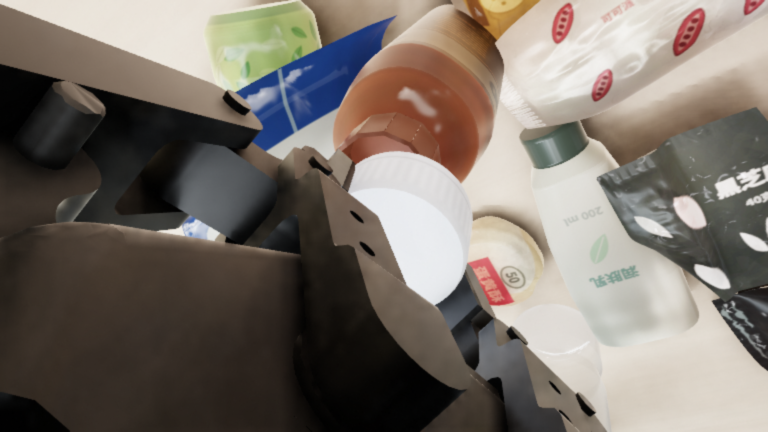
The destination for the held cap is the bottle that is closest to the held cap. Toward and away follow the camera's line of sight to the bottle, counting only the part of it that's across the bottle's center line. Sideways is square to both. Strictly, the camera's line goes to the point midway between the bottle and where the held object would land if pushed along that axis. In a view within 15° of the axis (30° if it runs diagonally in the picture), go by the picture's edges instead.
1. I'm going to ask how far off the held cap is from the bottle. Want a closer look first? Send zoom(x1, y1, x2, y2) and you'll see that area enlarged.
zoom(200, 20, 530, 350)
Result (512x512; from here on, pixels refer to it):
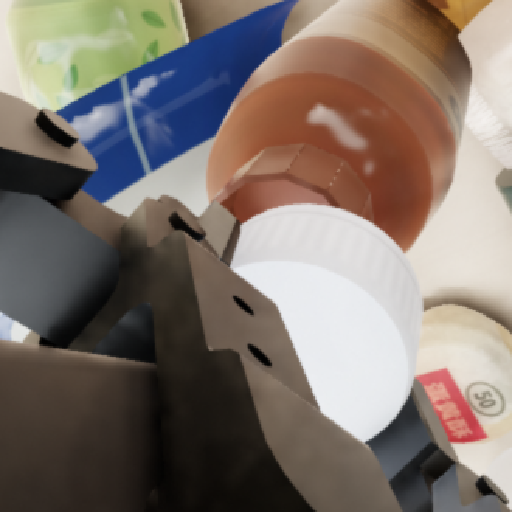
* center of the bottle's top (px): [279, 250]
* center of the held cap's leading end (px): [315, 300]
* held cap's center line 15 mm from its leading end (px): [298, 345]
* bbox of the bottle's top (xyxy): [201, 172, 361, 320]
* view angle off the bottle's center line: 30°
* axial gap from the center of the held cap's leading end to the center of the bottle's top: 15.5 mm
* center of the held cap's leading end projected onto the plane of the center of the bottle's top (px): [332, 261]

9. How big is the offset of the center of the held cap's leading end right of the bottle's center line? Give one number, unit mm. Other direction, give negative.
10.3
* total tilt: 2°
